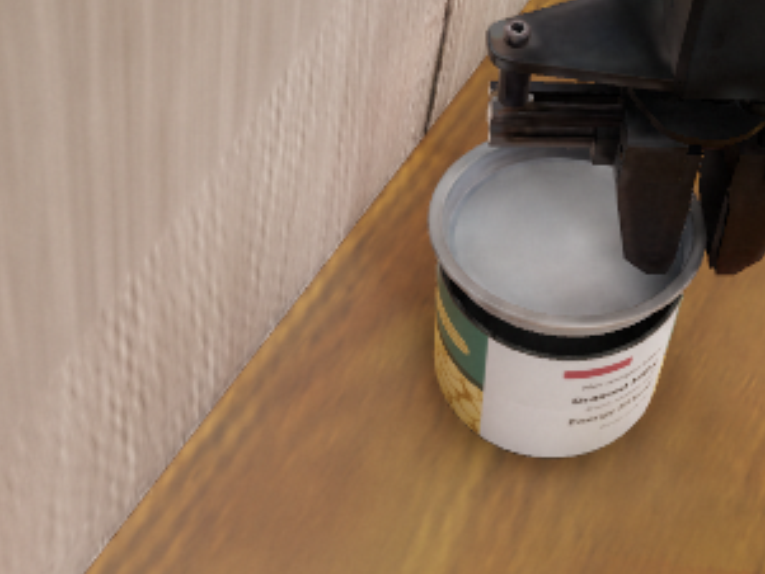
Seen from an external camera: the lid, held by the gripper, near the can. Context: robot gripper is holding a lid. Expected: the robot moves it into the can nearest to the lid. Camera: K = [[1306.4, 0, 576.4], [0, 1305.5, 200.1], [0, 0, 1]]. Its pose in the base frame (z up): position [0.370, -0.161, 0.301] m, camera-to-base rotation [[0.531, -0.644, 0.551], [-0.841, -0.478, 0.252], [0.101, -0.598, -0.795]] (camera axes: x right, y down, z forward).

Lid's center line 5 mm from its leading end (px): (567, 228)
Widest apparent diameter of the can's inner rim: 243 px
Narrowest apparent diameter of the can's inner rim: 199 px

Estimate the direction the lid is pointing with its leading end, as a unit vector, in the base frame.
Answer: [-0.11, -0.09, -0.99]

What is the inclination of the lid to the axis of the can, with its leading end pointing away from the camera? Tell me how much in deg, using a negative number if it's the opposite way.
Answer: -8

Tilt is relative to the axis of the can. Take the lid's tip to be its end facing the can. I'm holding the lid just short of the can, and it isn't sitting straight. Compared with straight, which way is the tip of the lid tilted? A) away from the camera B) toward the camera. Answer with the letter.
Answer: B
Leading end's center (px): (565, 243)

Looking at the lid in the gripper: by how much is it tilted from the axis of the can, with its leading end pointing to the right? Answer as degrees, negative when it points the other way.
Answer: +2
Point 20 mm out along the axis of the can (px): (572, 203)

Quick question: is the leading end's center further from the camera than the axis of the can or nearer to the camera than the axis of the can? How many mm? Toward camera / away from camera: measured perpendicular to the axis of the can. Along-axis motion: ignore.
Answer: 7.4 mm nearer

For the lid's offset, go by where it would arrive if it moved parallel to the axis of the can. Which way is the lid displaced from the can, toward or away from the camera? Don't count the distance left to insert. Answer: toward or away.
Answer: toward
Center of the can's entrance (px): (564, 250)
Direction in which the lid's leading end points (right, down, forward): [-0.08, 0.71, 0.70]
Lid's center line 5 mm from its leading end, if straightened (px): (567, 231)
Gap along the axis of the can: 13.7 mm

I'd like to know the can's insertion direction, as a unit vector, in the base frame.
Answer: [0.00, 0.00, -1.00]
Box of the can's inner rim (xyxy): [443, 156, 684, 355]
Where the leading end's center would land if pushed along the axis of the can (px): (560, 274)
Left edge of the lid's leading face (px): (445, 226)
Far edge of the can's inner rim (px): (579, 157)

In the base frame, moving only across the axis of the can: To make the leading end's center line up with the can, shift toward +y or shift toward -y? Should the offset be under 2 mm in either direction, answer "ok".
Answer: +y
